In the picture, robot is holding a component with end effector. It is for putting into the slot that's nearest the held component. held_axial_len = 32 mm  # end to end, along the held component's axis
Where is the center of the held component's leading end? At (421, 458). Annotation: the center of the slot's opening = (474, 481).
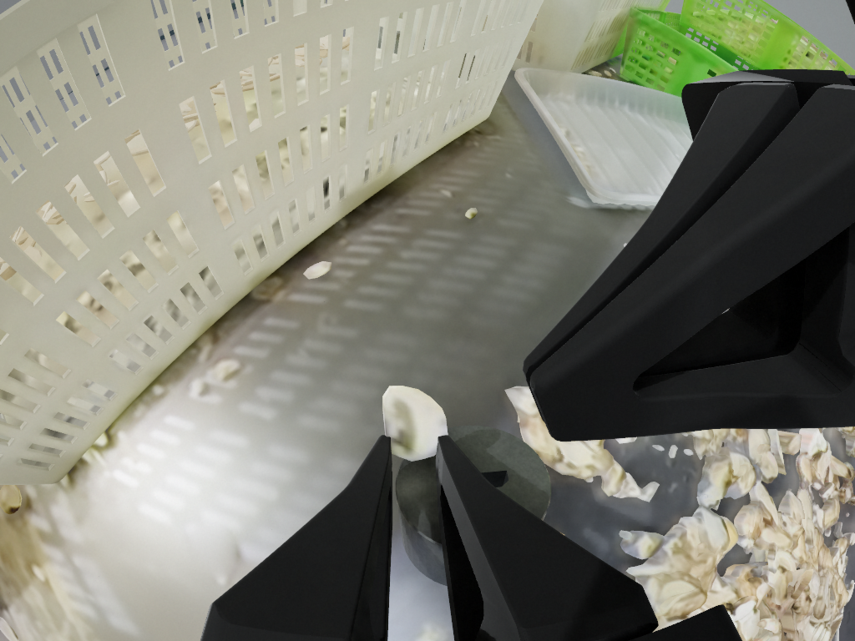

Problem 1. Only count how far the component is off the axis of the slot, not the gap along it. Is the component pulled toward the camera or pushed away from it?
pushed
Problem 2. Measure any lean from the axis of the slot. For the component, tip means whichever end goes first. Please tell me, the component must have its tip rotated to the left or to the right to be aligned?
To the left.
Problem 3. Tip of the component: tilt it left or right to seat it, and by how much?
Left by 7°
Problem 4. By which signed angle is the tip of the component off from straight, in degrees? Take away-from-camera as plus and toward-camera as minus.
+2°
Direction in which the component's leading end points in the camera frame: [0.12, 0.82, 0.57]
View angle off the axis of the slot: 34°
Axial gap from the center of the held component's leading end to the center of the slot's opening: 8 mm
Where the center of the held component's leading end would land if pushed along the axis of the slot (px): (421, 472)
